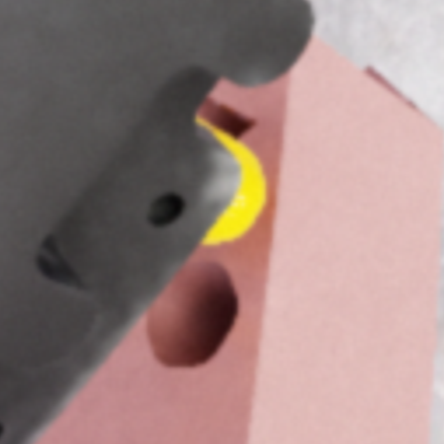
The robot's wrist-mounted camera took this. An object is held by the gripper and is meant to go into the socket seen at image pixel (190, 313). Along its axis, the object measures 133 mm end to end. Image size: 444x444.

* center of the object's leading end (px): [246, 209]
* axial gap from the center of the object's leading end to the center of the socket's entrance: 2 mm

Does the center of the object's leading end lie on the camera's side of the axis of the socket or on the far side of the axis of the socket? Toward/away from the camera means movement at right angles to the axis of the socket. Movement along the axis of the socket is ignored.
camera's side

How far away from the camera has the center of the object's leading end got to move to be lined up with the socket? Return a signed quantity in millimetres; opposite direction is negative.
2

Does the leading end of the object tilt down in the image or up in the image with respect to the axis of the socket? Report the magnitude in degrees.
down, 2°

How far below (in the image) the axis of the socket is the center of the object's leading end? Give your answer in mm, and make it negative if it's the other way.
-18

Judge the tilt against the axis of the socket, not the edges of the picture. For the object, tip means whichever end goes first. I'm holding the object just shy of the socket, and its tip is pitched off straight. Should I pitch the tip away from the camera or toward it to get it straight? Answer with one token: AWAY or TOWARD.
AWAY

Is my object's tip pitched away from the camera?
No.
